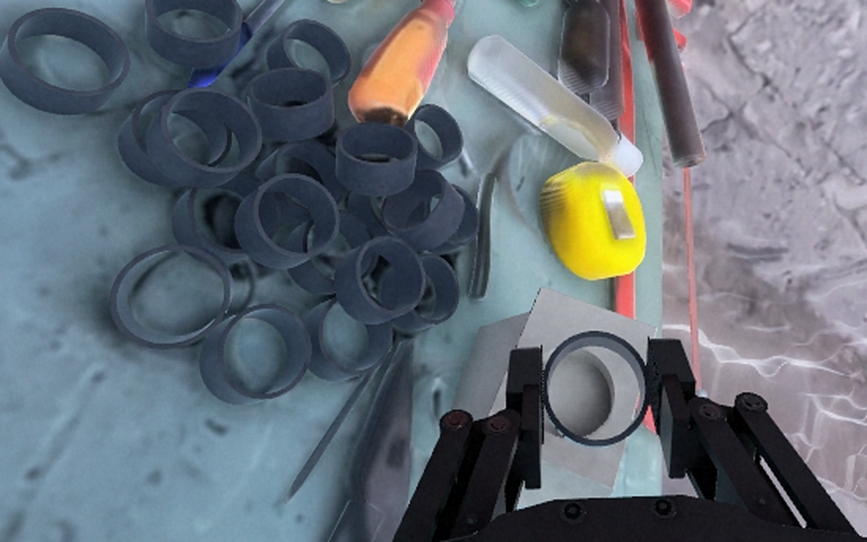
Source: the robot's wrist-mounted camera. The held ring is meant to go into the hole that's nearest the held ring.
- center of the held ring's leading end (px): (594, 392)
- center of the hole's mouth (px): (569, 390)
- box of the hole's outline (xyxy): [524, 346, 614, 438]
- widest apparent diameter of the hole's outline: 93 px
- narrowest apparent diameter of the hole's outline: 89 px
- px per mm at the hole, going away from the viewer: 2.8
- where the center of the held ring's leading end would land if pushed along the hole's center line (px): (580, 429)

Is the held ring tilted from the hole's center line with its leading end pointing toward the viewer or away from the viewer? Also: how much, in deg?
11.0 degrees away

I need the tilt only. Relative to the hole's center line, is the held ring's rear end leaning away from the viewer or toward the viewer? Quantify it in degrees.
11.0 degrees toward

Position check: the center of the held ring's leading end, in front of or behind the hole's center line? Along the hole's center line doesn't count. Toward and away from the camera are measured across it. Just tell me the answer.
in front
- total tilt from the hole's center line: 11.1 degrees
